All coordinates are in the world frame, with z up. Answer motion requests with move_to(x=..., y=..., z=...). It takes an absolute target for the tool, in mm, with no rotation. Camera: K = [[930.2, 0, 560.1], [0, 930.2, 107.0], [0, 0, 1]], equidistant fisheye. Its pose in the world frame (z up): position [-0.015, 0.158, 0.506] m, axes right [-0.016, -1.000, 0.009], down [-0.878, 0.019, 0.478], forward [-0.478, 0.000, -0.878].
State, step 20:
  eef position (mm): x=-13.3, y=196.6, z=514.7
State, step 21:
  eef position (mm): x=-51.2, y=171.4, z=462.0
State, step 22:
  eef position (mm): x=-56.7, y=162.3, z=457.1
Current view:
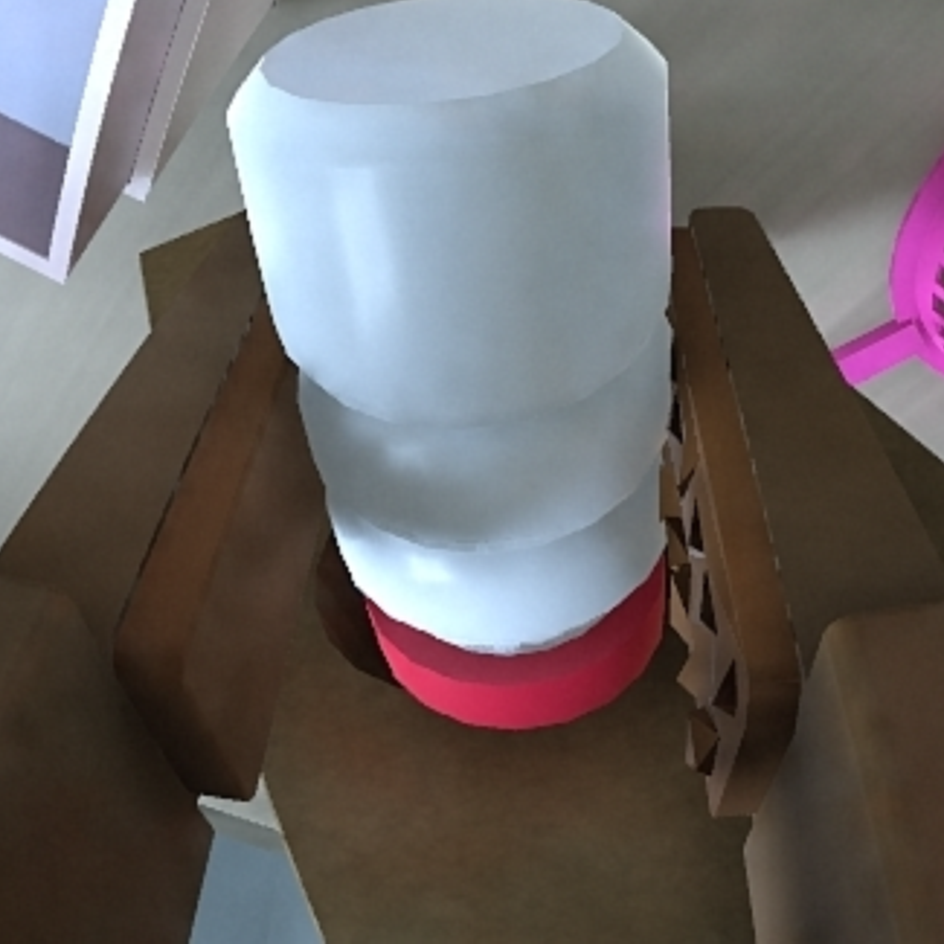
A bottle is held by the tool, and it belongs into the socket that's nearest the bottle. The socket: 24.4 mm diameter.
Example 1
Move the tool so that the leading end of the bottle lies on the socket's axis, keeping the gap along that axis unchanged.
move_to(x=-57.8, y=169.2, z=448.7)
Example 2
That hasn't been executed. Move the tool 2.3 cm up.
move_to(x=-56.7, y=162.3, z=480.1)
